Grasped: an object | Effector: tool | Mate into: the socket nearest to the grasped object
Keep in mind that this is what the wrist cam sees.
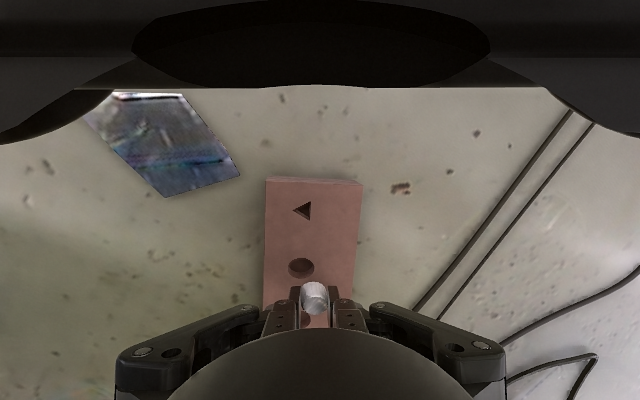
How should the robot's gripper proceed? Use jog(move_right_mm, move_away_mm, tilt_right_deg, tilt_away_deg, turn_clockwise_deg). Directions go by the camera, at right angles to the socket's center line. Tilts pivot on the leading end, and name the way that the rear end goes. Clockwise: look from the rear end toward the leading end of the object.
jog(-6.4, -9.5, 0, 2, 0)
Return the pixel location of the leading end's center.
[312, 292]
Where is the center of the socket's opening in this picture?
[301, 268]
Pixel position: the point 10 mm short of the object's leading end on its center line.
[314, 300]
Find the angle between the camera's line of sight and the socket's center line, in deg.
28
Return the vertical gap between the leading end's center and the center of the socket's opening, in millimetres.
18.1
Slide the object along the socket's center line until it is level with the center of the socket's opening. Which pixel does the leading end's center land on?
[310, 278]
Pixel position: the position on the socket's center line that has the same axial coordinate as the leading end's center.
[302, 281]
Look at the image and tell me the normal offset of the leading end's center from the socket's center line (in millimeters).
11.5
